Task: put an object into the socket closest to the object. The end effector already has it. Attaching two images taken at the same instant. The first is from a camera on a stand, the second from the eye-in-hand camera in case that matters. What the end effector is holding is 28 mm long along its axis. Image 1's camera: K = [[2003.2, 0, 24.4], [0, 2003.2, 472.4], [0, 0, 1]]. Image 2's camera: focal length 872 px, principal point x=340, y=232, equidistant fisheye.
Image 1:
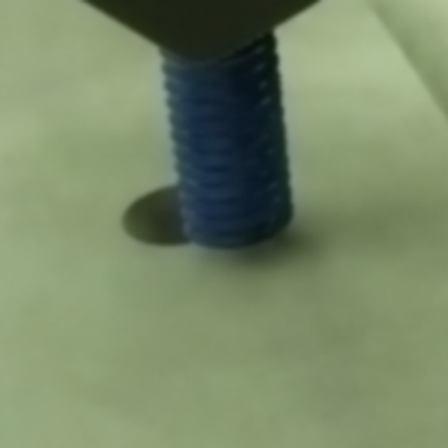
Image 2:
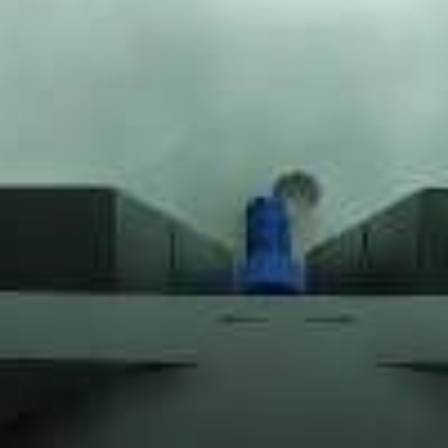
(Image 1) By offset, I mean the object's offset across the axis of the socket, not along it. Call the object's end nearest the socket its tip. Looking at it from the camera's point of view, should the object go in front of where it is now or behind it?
behind

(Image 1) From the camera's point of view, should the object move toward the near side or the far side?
Toward the far side.

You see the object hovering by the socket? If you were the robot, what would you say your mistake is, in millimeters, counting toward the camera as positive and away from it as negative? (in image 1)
+5.2 mm

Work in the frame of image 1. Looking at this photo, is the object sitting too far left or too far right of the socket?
It's sitting too far right.

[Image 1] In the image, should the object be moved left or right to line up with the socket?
Left

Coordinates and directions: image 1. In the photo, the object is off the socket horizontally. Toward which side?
The right side
